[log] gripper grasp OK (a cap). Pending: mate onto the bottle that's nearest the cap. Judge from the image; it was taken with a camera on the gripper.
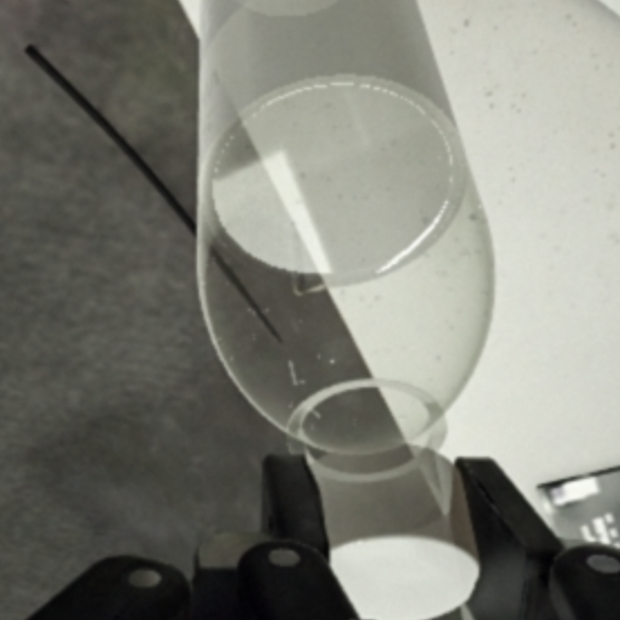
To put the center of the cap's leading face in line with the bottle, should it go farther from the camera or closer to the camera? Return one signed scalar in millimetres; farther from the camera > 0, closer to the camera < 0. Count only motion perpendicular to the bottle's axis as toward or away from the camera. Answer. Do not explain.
19.6
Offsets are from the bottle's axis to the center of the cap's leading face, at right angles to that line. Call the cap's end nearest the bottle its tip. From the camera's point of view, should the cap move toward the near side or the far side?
Toward the far side.
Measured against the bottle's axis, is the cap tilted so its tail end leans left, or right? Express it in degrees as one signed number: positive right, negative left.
0
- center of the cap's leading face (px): [376, 492]
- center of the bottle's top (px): [366, 438]
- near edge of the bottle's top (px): [359, 387]
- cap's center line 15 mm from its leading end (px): [387, 569]
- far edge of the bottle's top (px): [373, 483]
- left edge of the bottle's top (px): [287, 447]
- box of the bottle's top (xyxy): [287, 386, 447, 484]
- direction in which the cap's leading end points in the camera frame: [0.03, -0.71, 0.70]
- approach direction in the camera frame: [0.03, -0.71, 0.71]
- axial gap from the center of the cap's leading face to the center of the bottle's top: 26.9 mm
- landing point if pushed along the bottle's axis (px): [359, 377]
